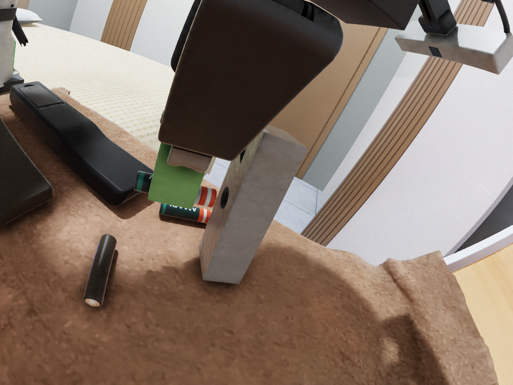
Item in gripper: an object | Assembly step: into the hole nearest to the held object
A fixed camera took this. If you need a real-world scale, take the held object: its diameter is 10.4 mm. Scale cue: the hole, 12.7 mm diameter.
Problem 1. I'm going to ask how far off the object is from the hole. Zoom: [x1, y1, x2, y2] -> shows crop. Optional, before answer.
[160, 150, 260, 250]
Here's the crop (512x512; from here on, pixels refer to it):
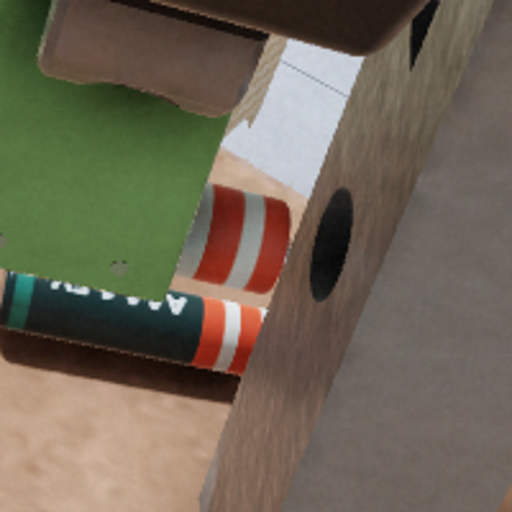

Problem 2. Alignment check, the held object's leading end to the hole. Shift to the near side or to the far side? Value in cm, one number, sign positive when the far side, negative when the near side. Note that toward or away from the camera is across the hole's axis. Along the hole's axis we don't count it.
-0.1

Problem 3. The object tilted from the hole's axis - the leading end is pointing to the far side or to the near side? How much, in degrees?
0°
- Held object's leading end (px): [286, 250]
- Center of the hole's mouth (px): [330, 244]
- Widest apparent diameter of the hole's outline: 118 px
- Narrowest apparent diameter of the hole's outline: 34 px
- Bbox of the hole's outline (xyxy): [309, 187, 353, 302]
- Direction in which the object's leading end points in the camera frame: [0.89, 0.22, 0.40]
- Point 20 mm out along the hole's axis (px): [151, 201]
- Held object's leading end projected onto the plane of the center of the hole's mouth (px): [324, 259]
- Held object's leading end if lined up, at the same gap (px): [291, 235]
